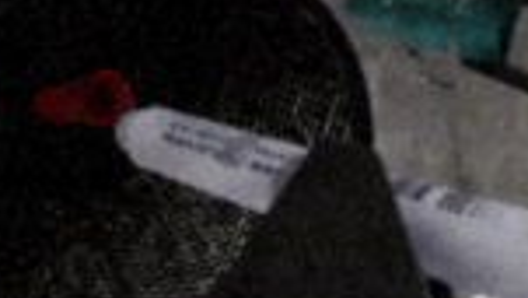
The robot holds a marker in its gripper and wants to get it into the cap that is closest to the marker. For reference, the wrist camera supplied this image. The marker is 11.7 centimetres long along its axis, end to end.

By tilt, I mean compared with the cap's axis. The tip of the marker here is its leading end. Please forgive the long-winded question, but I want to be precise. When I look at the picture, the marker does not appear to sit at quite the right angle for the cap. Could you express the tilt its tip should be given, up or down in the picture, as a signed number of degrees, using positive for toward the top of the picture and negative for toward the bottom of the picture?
-13°

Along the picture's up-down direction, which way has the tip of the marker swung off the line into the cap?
Upward

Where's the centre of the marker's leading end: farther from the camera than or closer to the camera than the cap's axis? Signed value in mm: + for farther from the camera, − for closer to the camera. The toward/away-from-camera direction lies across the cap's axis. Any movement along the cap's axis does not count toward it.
-6

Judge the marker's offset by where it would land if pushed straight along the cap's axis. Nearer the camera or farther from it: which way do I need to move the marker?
Farther from it.

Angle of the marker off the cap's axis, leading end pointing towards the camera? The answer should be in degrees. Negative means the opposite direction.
1
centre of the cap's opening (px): (108, 97)
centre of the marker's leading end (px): (114, 124)
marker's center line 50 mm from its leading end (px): (261, 173)
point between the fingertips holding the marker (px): (367, 166)
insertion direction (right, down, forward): [-0.70, 0.09, 0.71]
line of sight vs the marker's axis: 35°
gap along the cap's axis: 10 mm
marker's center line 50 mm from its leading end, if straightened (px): (254, 112)
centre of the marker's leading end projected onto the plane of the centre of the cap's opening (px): (92, 126)
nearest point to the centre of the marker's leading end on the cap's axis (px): (130, 94)
